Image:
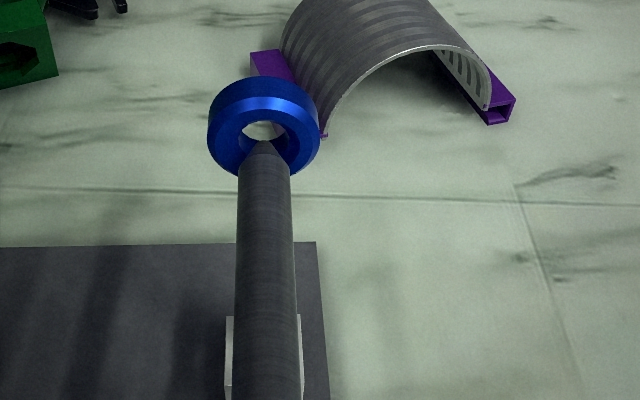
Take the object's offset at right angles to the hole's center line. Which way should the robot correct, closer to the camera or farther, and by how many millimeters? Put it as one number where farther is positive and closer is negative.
+0.7 mm
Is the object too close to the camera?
Yes.
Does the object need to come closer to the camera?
No.
